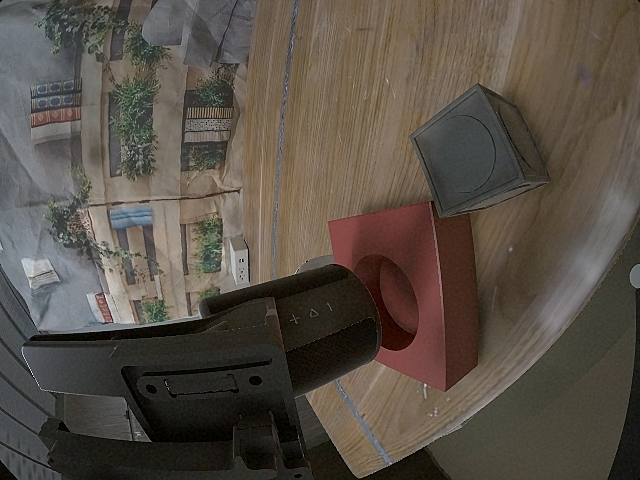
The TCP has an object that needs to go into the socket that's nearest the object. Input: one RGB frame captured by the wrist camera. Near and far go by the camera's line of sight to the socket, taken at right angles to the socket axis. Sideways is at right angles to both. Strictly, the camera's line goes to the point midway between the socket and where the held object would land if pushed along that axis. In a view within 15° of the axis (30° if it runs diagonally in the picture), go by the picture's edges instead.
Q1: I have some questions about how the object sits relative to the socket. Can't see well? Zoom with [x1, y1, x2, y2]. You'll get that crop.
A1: [220, 180, 450, 410]
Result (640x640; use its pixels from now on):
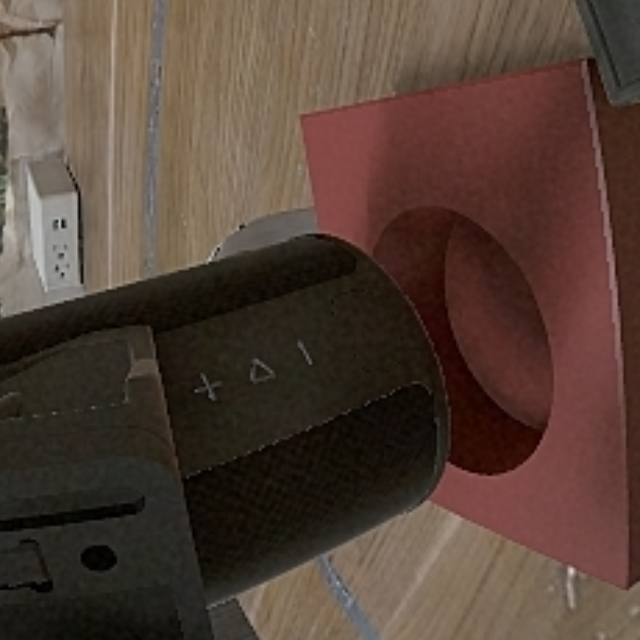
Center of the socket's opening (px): (448, 344)
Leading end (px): (355, 373)
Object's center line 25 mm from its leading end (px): (277, 404)
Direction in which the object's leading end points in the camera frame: [0.85, -0.19, 0.50]
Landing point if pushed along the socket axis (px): (449, 338)
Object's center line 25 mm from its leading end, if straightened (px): (275, 401)
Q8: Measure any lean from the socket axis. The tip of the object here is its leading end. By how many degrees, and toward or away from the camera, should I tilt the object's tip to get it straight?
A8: 2 degrees, toward the camera.
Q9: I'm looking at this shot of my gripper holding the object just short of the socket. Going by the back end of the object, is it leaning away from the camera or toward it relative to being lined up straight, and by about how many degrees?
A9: Toward the camera, 2°
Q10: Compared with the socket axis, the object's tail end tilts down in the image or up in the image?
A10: Down
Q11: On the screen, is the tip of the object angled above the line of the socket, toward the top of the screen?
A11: Yes
